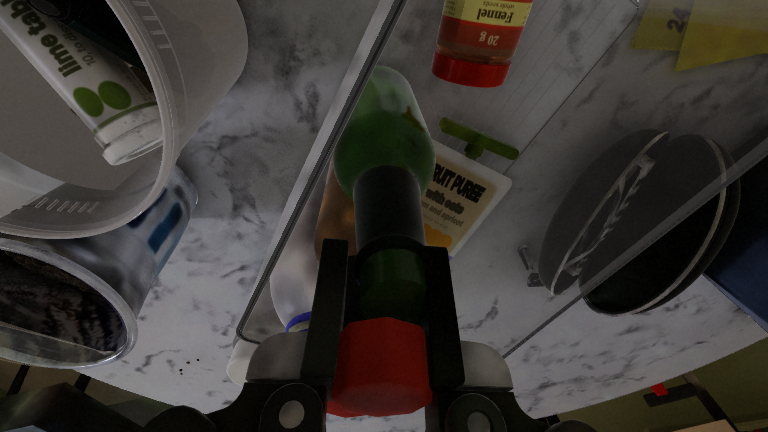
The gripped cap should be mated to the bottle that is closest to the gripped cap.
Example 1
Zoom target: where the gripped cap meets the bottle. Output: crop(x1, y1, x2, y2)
crop(320, 240, 490, 410)
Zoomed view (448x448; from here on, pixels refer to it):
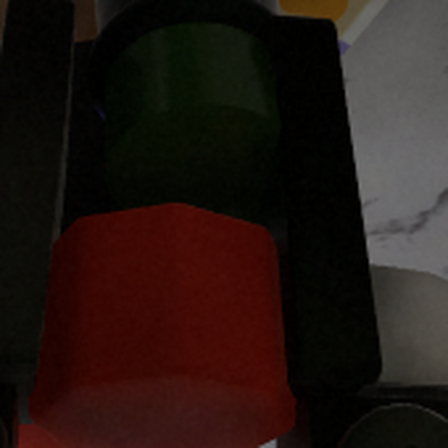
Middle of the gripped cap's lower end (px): x=162, y=266
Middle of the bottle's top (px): x=202, y=173
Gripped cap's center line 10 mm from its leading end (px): x=162, y=371
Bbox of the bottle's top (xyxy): [104, 103, 300, 233]
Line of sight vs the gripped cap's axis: 63.5 degrees
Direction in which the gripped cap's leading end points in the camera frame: [-0.01, -0.68, 0.73]
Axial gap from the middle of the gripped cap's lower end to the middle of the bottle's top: 7 mm
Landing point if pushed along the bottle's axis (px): x=160, y=206
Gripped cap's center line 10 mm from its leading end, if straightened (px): x=166, y=364
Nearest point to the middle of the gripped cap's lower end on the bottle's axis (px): x=207, y=232
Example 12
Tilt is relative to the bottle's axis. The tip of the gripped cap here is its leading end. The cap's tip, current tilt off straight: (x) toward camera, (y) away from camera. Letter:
x
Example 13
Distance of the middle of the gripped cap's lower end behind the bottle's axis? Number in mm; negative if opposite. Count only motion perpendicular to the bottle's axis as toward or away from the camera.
5
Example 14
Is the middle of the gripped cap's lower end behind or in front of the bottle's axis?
Behind
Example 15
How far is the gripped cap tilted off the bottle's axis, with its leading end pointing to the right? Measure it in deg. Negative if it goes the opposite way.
2.1
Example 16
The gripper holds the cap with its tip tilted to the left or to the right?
The tip is tilted to the right.
